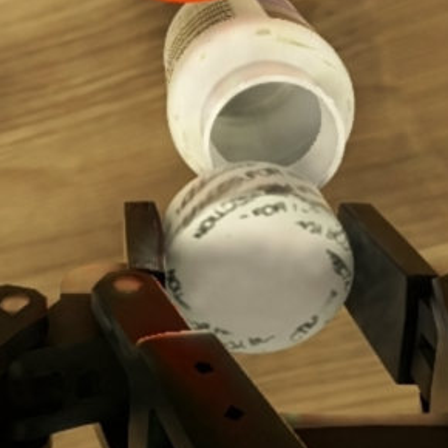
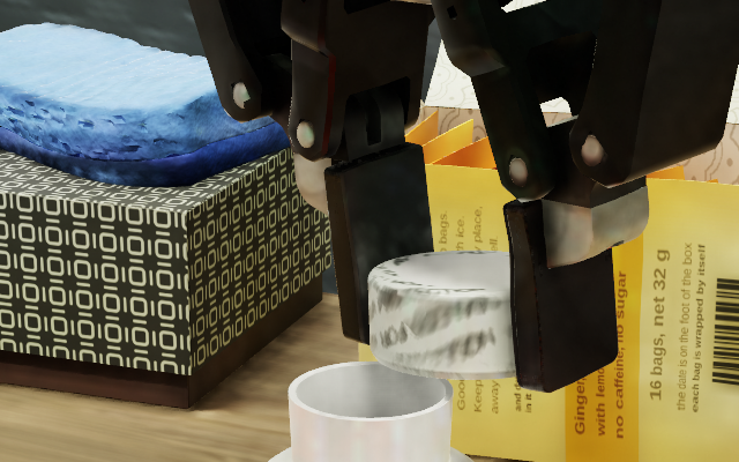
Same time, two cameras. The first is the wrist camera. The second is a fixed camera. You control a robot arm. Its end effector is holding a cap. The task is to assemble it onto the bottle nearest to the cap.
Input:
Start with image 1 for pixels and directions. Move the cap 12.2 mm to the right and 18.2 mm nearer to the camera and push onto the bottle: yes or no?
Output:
No. Tilt the cap's back end 2.6° to the left and 4.4° nearer to the camera, pivoting on its leading end. Then make that move, and push it straight on.
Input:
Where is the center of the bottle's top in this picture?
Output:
x=273, y=143
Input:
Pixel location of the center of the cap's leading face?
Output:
x=244, y=234
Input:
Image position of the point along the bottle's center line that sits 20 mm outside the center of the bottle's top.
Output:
x=289, y=181
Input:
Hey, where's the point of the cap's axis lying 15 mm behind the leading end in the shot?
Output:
x=258, y=274
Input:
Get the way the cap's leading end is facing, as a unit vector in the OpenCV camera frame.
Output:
[0.00, -0.35, 0.94]
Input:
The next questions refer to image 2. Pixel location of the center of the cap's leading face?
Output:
x=470, y=355
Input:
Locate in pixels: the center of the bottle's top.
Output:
x=370, y=389
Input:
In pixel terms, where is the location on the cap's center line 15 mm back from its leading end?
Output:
x=470, y=279
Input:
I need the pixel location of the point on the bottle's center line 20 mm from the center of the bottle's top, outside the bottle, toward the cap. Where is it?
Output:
x=370, y=288
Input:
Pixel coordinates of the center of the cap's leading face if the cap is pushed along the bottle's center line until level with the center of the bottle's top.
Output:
x=470, y=369
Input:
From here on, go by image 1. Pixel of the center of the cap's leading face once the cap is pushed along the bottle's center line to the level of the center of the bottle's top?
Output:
x=243, y=228
